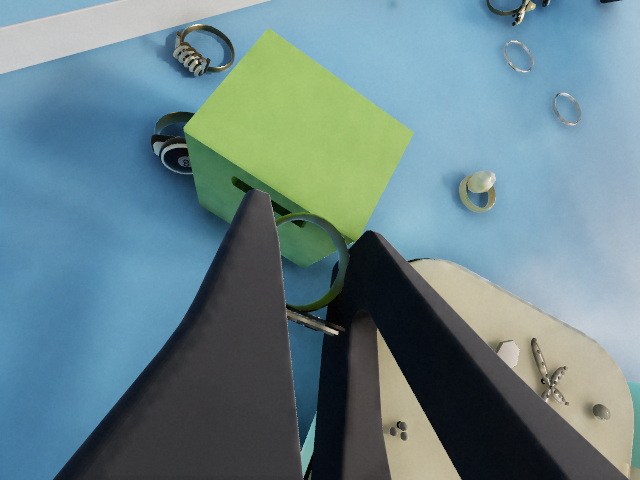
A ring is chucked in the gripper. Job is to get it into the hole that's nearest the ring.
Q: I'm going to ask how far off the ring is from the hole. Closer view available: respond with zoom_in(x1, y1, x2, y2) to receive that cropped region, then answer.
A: zoom_in(170, 110, 540, 480)
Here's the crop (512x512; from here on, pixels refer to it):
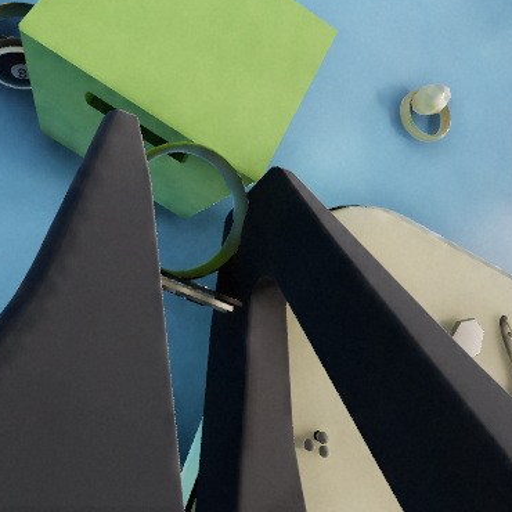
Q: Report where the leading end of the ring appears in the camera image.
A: (208, 148)
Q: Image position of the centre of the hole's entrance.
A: (137, 128)
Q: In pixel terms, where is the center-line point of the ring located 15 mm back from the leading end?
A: (169, 243)
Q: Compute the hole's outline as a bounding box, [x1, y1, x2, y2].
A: [84, 88, 191, 164]
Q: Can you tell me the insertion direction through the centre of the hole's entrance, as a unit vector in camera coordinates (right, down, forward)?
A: [0.47, -0.82, 0.32]
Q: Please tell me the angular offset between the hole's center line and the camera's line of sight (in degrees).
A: 70°
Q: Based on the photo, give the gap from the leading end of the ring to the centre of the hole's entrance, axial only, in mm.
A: 1.3 mm
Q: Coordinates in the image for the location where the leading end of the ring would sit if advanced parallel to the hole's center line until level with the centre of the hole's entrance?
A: (212, 141)
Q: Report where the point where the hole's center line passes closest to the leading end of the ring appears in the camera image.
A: (133, 135)
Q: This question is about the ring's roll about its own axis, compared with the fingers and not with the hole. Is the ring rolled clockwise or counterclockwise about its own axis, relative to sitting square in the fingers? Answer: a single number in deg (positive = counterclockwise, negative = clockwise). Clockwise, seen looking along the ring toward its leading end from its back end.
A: 3
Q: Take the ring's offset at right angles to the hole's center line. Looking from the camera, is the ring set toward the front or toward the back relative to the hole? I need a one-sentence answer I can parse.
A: It is set toward the front.
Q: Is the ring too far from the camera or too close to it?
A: Too close to the camera, by 13.0 mm.
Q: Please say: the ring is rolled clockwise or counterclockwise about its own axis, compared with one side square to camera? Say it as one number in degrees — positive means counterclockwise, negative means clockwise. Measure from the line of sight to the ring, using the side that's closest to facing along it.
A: -17
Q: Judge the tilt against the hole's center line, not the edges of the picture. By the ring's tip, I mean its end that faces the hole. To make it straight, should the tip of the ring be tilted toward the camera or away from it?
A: The tip should be tilted 5° away from the camera.
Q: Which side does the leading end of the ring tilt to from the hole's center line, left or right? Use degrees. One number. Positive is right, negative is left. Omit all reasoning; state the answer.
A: -8
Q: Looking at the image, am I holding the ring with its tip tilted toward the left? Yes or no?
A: Yes
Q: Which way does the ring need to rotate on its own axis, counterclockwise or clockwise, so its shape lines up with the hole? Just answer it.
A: Counterclockwise
